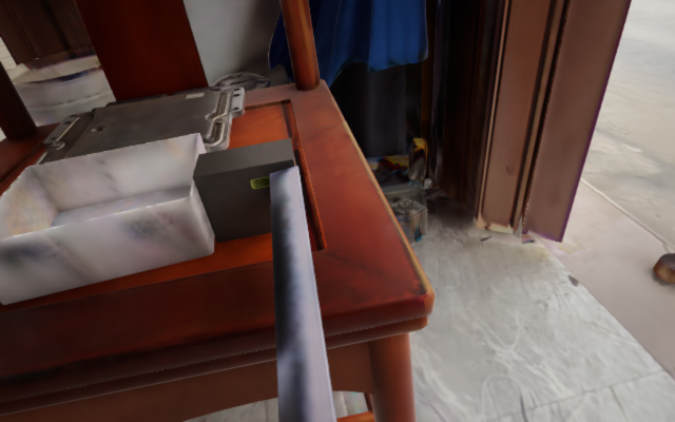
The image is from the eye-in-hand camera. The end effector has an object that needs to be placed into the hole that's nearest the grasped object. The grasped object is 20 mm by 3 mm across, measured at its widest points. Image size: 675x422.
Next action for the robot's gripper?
Roll the object 7° clockwise, as seen from its back end. Move the object 9.6 mm to the left and 9.0 mm away from the viewer. Then push it straight in.
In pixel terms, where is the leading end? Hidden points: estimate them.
[284, 171]
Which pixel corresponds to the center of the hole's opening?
[270, 181]
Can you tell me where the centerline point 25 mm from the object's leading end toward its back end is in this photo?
[286, 192]
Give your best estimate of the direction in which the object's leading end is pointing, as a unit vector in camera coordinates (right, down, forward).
[-0.15, -0.59, 0.79]
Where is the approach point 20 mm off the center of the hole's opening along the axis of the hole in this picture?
[270, 197]
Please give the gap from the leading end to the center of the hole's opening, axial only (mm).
3.3
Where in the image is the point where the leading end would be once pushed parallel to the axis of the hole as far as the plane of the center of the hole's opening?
[283, 169]
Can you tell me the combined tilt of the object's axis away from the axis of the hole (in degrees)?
2
